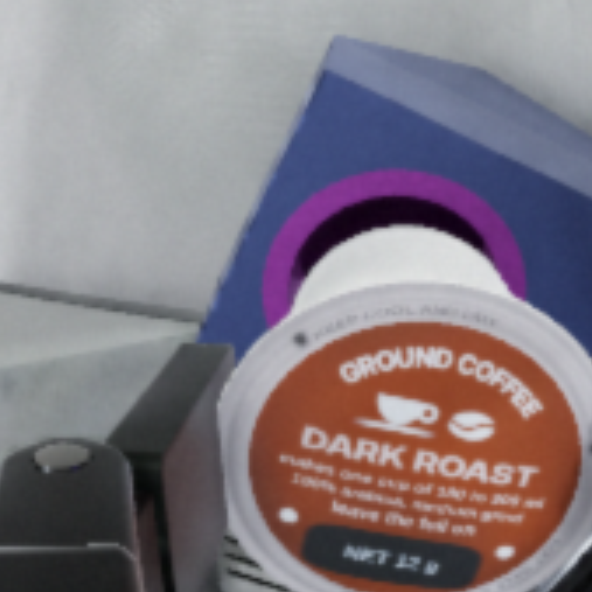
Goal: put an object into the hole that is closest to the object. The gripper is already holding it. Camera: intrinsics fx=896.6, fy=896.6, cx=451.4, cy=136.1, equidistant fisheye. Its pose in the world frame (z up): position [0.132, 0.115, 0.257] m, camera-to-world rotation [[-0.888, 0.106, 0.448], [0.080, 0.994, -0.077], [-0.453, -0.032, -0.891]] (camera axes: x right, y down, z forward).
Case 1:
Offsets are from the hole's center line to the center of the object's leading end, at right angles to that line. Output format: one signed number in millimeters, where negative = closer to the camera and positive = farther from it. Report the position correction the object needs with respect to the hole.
6

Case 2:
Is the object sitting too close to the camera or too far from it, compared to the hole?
Too close

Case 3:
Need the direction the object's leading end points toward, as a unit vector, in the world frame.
[0.49, -0.27, -0.83]

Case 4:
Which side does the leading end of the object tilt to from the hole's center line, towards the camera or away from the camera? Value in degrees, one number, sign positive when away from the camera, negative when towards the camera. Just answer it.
+3

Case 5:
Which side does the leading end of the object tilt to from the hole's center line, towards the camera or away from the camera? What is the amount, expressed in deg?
3° away

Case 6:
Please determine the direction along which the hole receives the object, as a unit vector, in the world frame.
[0.49, -0.32, -0.81]

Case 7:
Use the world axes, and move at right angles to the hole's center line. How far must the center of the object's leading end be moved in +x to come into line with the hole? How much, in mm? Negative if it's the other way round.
+2

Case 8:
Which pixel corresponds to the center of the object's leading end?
(403, 329)

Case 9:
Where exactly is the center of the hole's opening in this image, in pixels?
(394, 297)

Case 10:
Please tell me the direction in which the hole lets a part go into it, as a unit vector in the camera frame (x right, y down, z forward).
[-0.09, -0.24, 0.97]

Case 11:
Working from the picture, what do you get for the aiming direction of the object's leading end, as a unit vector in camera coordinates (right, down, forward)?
[-0.09, -0.19, 0.98]

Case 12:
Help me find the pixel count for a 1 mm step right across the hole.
5.1

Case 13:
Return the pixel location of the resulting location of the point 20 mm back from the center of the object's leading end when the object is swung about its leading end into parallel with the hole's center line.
(409, 388)

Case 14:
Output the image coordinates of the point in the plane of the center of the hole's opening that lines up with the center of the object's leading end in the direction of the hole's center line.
(397, 268)

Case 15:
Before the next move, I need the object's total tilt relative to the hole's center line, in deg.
3

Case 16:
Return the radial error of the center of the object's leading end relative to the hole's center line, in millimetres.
6
